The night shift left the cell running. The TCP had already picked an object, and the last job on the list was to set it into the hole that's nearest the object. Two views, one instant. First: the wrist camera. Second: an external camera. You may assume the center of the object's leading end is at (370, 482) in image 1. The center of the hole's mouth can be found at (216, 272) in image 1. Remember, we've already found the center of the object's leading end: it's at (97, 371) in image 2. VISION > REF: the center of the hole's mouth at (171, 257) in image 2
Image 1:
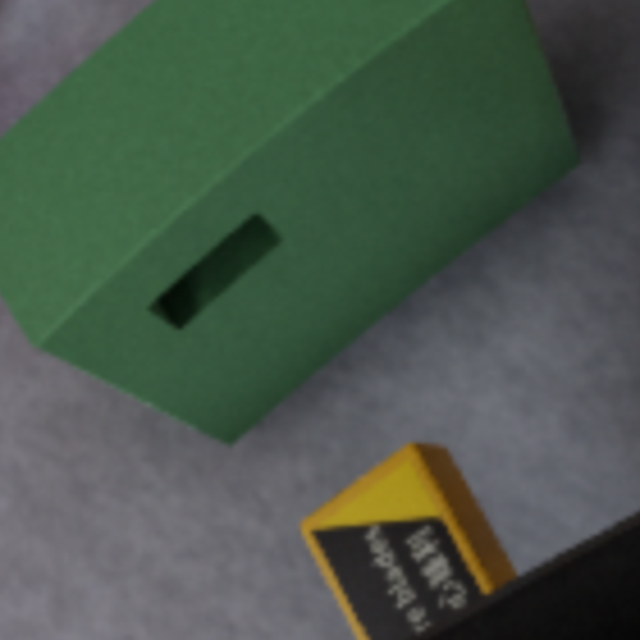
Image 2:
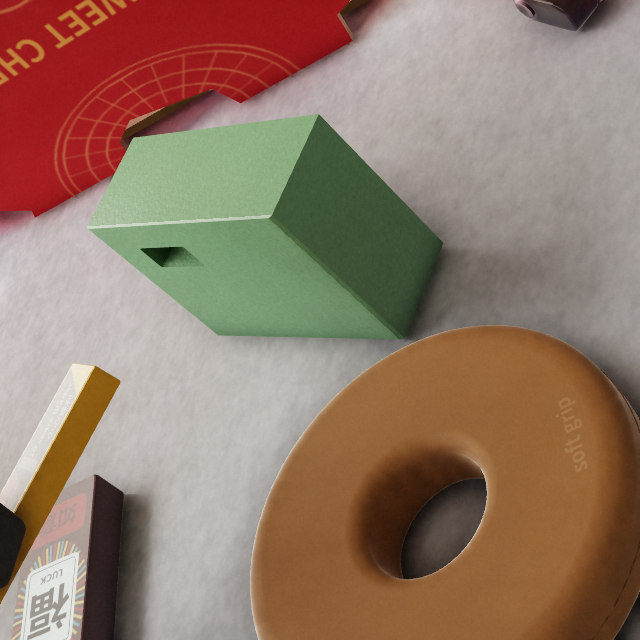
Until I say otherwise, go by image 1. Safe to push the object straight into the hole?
Not yet. Tilt the object's back end 8° right and 4° to the near side, pivoting on its leading end. Roll it 14° clockwise, as seen from its back end. Shift the object 4.7 mm to the far side. Then guide it straight in.

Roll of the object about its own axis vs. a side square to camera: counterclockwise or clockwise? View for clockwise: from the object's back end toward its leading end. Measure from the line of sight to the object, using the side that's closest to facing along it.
Counterclockwise
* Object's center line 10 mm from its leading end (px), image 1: (417, 570)
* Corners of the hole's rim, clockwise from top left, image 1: (145, 308), (256, 211), (285, 238), (179, 330)
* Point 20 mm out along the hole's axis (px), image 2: (136, 330)
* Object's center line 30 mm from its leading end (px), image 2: (31, 491)
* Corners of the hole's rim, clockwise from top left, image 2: (138, 248), (182, 246), (205, 266), (161, 267)
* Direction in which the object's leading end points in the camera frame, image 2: [0.44, -0.87, 0.23]
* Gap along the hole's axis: 33.7 mm
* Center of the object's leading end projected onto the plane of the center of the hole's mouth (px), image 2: (159, 245)
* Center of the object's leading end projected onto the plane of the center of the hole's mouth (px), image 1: (199, 255)

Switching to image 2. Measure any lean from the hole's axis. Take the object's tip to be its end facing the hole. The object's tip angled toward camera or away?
toward

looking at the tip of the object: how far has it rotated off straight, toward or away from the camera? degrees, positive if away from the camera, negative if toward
-9°
